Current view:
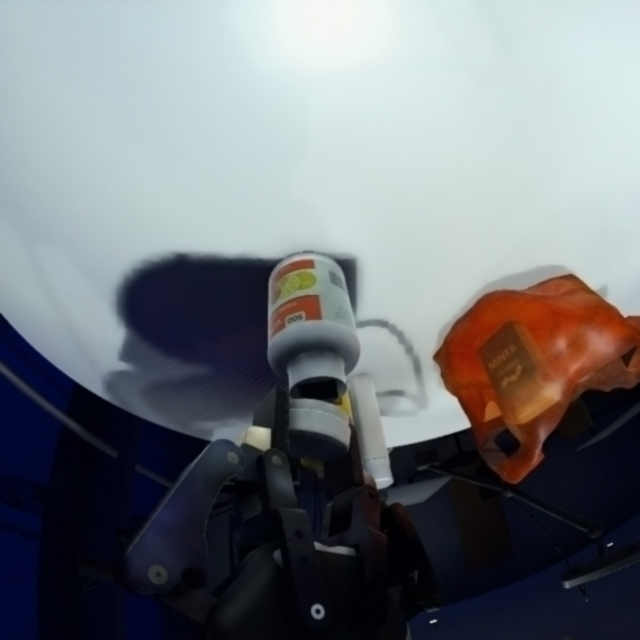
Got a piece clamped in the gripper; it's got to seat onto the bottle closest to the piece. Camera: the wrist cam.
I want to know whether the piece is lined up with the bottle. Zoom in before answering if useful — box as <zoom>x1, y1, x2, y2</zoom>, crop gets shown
<zoom>240, 320, 380, 460</zoom>
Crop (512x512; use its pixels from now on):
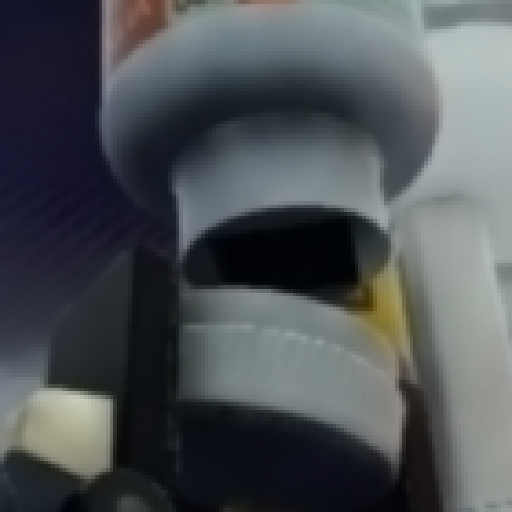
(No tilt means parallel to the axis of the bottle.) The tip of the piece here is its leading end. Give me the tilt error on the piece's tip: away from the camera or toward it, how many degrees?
Away from the camera, 3°
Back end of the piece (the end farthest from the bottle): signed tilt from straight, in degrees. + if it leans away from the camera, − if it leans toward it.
-3°
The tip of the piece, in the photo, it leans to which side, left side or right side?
right
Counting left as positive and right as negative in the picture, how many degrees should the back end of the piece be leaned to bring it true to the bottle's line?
-13°
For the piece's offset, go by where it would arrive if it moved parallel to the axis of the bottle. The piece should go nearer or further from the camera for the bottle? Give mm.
Further, 5.6 mm.
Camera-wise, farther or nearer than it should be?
Nearer
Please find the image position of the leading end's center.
(267, 356)
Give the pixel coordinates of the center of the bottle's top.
(286, 262)
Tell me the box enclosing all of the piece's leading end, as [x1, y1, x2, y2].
[141, 288, 397, 413]
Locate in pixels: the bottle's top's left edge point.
(180, 272)
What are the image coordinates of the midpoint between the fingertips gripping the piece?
(245, 352)
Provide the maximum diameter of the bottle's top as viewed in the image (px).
212 px
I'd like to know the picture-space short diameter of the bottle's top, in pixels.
103 px
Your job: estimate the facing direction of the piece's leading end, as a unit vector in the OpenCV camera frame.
[0.14, -0.70, 0.70]
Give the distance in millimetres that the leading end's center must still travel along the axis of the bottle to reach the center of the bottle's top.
18.0 mm
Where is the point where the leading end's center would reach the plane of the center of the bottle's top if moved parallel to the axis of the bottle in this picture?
(257, 246)
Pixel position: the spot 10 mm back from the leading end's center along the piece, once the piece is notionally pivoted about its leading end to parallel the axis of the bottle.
(274, 421)
